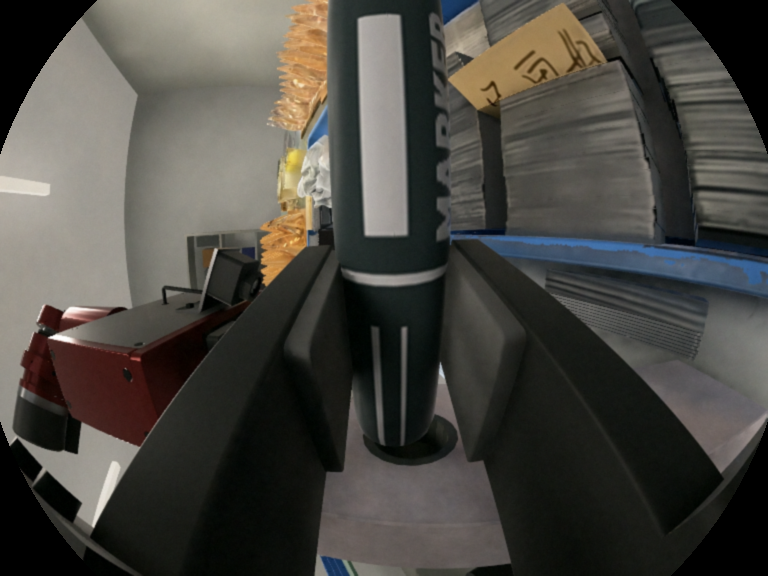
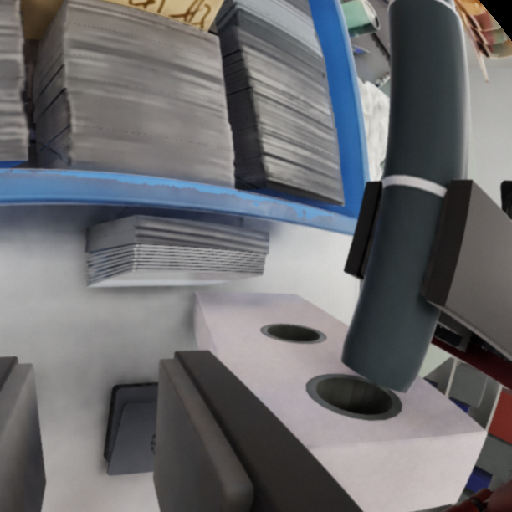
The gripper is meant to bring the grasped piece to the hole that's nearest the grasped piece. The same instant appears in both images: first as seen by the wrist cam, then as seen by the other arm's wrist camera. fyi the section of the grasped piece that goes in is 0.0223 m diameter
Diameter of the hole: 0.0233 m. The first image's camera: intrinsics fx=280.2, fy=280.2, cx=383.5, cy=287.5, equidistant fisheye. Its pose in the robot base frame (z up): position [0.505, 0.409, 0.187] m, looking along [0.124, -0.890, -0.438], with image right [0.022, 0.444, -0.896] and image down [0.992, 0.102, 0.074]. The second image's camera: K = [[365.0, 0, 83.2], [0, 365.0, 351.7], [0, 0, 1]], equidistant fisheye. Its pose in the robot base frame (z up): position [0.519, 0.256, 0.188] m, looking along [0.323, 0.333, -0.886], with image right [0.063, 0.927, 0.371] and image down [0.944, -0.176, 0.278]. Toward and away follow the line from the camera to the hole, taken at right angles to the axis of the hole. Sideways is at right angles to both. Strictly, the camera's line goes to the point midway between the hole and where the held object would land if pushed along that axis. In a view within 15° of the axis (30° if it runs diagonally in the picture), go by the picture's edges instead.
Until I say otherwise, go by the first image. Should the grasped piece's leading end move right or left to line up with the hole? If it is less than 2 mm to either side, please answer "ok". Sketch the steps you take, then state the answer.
Leading end at (394, 418), hole at (410, 434)
Gap along the axis ≈ 7.6 mm
Pushed straight in, it lands at (395, 438)
Its miss has a component of 15.4 px left
Scale that way ≈ 3.26 px/mm
Offset = 15.4 / 3.26 = 4.7 mm
So: right
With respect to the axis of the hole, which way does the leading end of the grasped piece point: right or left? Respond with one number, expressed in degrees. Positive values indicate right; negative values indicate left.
0
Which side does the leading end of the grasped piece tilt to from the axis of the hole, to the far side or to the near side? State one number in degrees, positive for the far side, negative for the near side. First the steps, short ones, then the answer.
If it were straight, the grasped piece would be seen about 56° from end-on
It's seen about 42° from end-on
Its tail end leans 56 - 42 = 14° to the near side, so its leading end points to the far side
So: 14
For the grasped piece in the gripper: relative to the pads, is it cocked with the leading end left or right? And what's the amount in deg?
1 degree left
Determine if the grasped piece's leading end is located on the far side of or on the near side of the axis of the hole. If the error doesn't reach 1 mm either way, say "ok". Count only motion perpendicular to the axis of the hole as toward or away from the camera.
near side
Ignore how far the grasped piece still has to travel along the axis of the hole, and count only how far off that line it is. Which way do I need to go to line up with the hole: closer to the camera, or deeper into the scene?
Deeper into the scene.
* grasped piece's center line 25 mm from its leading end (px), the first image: (394, 349)
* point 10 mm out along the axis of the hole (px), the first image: (411, 408)
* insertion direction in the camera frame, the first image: [0.02, 0.99, 0.12]
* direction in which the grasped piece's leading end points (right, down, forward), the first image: [0.03, 0.93, 0.37]
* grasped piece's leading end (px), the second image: (374, 374)
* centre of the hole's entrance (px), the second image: (354, 394)
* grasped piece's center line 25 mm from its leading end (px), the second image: (405, 281)
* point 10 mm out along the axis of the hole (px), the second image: (361, 359)
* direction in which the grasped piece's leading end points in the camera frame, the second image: [-0.19, 0.92, 0.35]
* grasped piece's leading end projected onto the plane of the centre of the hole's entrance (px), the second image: (368, 401)
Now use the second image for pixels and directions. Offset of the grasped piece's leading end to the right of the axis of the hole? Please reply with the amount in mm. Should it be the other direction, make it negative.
4.5
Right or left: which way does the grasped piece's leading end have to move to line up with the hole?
left
